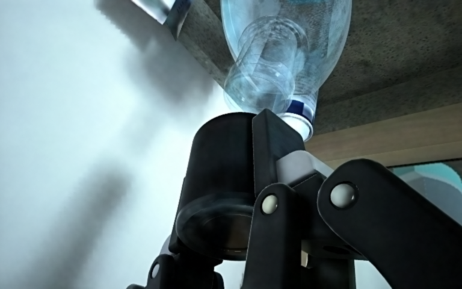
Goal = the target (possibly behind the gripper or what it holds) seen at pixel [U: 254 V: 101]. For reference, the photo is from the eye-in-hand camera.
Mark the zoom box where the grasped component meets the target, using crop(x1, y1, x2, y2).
crop(100, 49, 340, 289)
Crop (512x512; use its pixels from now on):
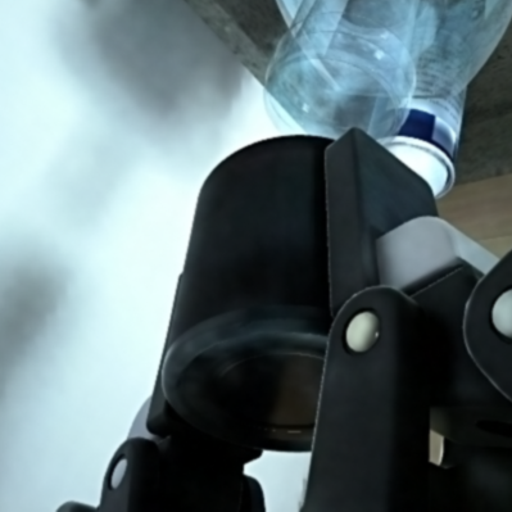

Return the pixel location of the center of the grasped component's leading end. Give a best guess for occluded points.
(297, 214)

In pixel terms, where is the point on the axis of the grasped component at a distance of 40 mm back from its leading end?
(288, 386)

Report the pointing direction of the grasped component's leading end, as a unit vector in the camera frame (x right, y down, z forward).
[0.06, -0.67, 0.74]

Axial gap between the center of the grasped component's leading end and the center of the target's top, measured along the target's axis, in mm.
30.0 mm

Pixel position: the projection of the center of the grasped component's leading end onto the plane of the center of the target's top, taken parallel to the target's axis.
(331, 115)

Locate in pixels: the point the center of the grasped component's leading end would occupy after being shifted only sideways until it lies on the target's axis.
(296, 211)

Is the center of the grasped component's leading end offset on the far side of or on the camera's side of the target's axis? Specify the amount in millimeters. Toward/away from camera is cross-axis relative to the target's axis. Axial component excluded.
Far side, 0.8 mm

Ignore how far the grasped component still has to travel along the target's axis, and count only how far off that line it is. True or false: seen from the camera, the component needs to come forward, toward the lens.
True

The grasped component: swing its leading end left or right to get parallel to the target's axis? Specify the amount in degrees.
Right, 11°

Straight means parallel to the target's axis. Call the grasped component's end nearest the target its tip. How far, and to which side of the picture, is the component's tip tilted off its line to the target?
11° to the left

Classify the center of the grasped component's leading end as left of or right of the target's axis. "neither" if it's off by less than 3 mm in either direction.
neither

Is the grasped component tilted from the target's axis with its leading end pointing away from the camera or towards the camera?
Away

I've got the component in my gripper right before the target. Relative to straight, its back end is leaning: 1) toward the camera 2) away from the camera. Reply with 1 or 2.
1

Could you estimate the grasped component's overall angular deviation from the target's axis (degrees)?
19°
